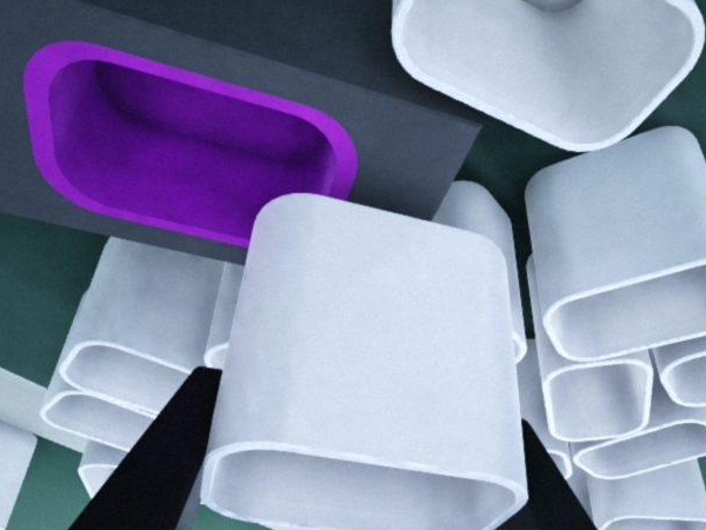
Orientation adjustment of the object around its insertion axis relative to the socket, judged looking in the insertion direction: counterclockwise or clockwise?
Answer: clockwise
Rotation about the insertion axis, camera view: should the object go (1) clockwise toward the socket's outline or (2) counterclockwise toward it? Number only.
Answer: 1
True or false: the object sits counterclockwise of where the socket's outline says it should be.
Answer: True.
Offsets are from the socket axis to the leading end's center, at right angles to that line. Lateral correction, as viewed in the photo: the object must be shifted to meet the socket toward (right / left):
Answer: Left
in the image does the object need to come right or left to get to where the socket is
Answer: left
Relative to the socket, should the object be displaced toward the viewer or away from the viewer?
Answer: Toward the viewer
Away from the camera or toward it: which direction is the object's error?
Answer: Away from the camera.
